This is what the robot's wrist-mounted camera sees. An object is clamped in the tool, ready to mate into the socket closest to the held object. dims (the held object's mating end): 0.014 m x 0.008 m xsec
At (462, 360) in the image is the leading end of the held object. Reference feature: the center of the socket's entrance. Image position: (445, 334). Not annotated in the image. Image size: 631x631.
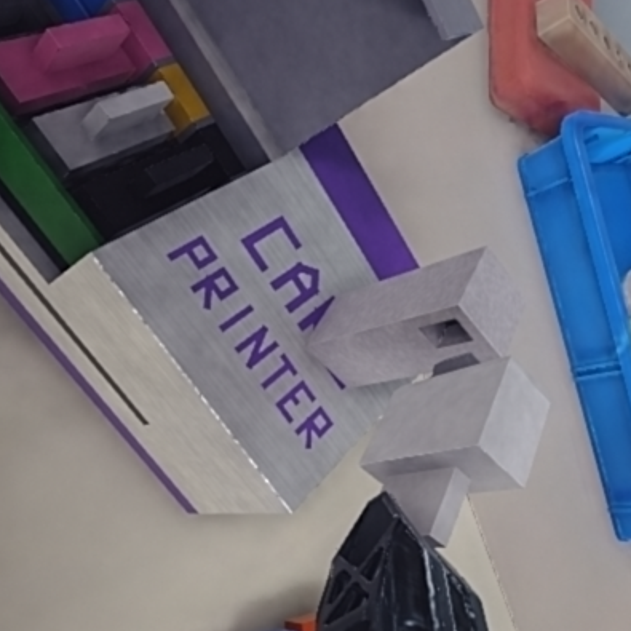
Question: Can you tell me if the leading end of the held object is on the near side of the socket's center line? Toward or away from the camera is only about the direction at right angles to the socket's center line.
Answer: Yes

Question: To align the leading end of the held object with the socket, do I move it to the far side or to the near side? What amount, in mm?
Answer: Far side, 5 mm

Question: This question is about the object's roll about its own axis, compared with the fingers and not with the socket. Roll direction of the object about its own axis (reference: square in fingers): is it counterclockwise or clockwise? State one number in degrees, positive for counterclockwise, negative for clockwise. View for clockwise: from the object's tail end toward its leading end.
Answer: 5

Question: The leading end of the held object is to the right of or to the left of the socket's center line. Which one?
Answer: Right

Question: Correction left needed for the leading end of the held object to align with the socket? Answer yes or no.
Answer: Yes

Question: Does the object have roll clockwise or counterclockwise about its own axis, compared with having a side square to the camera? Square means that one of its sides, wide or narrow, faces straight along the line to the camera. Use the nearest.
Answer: Clockwise
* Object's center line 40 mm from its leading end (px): (413, 476)
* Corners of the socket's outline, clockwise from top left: (417, 327), (455, 318), (474, 340), (436, 348)
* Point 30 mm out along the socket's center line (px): (408, 410)
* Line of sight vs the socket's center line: 54°
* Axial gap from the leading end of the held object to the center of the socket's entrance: 10 mm
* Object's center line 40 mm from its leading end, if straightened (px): (410, 476)
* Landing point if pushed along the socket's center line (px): (473, 336)
